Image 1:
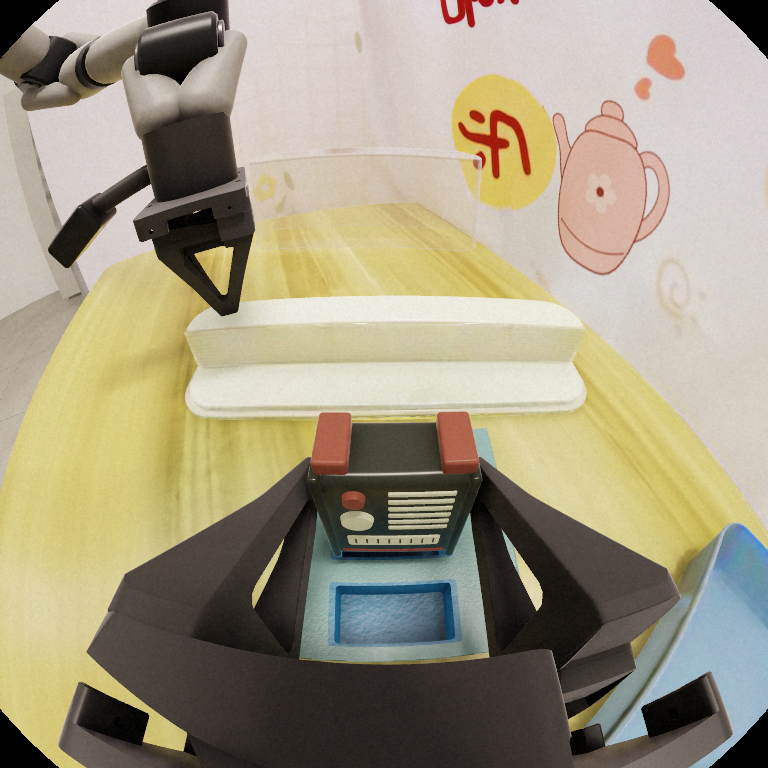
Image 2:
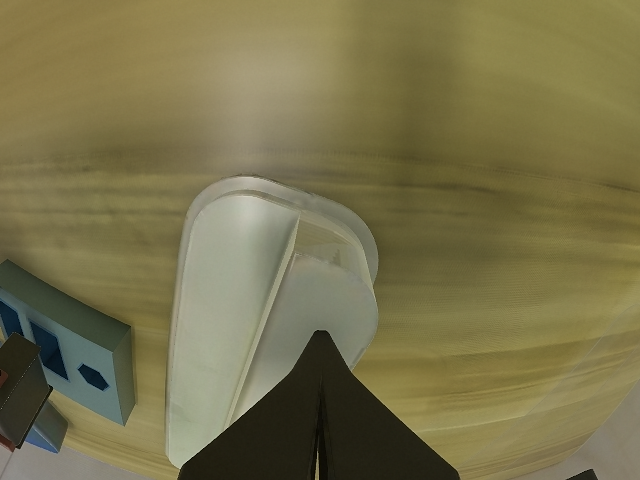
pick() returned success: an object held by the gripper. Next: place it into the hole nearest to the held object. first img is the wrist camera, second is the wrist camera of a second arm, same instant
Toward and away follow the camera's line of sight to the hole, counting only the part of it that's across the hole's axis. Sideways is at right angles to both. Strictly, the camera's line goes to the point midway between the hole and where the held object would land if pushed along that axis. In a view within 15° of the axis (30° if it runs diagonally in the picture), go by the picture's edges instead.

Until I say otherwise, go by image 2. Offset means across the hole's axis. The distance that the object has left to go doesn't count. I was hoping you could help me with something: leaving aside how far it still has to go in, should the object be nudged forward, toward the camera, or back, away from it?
forward

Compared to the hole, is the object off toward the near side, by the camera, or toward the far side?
Toward the far side, 3.1 mm.

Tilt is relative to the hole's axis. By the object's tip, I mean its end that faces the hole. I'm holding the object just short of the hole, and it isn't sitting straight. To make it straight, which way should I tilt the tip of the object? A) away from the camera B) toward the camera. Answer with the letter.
B

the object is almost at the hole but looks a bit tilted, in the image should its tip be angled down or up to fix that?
its tip should be angled down.

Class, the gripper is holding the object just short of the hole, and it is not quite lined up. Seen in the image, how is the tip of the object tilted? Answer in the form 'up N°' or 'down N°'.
up 3°

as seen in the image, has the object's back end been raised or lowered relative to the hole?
it's been lowered.

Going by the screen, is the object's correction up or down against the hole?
The correction is down on the screen.

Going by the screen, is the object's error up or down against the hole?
The error is up on the screen.

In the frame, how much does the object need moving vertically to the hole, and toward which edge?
4.4 mm, toward the bottom edge
